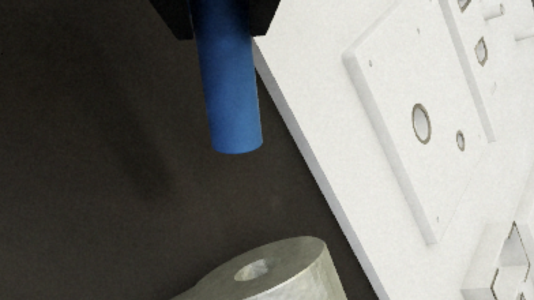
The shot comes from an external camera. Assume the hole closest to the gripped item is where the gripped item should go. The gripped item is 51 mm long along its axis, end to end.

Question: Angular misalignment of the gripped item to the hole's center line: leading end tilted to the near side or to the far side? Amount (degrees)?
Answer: far side, 17°
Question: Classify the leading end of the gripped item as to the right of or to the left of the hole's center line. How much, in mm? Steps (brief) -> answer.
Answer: Leading end at (237, 147), hole at (257, 268)
Gap along the axis ≈ 36.6 mm
Pushed straight in, it lands at (284, 257)
Its miss has a component of 28.6 px right
Scale that way ≈ 3.26 px/mm
Offset = 28.6 / 3.26 = 8.8 mm
=> right, 8.8 mm
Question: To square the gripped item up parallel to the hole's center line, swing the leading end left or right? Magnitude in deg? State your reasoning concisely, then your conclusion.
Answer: Leading end at (237, 147)
30 mm back along its center line: (223, 41)
If it were straight, that would be at (194, 44)
The difference has a component of 26.7 px right
At about 3.74 px/mm, that's 26.7 / 3.74 = 7.1 mm
Its back end leans asin(7.1 / 30) = 14° that way, so its leading end points left
=> right, 14°
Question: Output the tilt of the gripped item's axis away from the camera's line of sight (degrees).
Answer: 68°
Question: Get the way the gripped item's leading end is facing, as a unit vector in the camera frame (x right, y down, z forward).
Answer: [0.00, 0.85, 0.53]
